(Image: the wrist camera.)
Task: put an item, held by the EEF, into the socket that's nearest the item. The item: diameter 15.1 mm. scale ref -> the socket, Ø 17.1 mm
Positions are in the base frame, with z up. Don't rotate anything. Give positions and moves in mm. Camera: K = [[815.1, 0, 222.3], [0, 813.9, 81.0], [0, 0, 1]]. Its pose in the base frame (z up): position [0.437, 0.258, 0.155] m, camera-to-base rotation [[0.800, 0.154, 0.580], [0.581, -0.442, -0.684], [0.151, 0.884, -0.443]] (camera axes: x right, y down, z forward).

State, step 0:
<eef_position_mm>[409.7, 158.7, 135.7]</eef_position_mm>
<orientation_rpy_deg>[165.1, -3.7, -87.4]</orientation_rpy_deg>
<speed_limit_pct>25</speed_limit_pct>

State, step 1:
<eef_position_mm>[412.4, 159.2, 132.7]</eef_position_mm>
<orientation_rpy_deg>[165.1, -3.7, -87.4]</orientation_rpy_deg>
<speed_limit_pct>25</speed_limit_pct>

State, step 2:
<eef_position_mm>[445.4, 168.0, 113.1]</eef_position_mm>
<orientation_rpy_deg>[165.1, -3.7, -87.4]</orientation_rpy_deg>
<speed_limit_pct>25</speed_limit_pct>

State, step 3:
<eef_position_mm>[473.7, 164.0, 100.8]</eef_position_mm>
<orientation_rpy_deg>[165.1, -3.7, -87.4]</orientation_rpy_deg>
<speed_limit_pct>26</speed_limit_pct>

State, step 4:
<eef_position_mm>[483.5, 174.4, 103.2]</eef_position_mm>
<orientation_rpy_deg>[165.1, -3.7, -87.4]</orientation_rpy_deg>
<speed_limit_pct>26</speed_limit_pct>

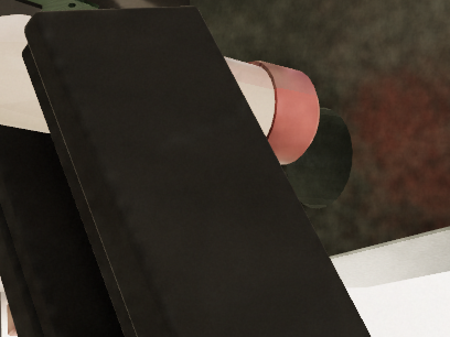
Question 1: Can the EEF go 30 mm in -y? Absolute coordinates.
[483.5, 144.4, 103.2]

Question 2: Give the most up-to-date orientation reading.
[165.1, -3.7, -87.4]
